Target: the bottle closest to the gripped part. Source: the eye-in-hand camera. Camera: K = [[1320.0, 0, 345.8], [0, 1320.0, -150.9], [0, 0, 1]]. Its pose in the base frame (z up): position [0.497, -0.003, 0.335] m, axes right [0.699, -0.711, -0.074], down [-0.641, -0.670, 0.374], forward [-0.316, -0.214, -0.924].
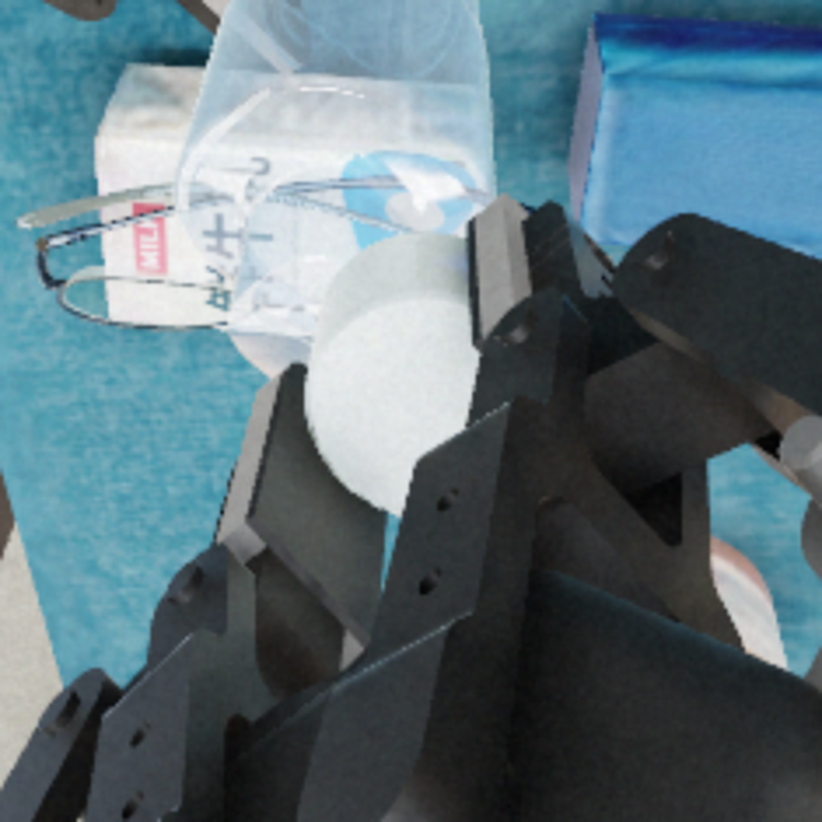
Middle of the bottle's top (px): (319, 332)
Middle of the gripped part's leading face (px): (433, 340)
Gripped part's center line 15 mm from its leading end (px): (431, 398)
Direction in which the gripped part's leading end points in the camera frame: [0.08, -0.16, 0.98]
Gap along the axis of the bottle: 5.7 mm
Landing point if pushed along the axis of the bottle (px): (433, 313)

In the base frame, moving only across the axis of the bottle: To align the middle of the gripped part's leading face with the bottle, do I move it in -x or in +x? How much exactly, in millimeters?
-x, 15.5 mm

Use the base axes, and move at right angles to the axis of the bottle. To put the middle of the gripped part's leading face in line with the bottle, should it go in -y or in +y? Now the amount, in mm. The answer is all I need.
+y, 9.0 mm

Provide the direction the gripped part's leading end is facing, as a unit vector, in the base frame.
[-0.15, -0.16, -0.97]

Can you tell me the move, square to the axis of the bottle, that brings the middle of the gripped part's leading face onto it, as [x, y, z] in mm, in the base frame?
[-15.5, 9.0, 0.0]

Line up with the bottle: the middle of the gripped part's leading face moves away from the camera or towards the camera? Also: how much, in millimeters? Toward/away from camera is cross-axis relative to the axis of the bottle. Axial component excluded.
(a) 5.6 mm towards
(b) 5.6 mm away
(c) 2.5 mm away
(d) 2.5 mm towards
b

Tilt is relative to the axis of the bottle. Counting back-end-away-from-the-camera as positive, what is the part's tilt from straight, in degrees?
-13 degrees

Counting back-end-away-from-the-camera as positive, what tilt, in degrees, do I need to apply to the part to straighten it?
13 degrees

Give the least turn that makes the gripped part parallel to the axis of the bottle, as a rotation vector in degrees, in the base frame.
[9, -9, 0]
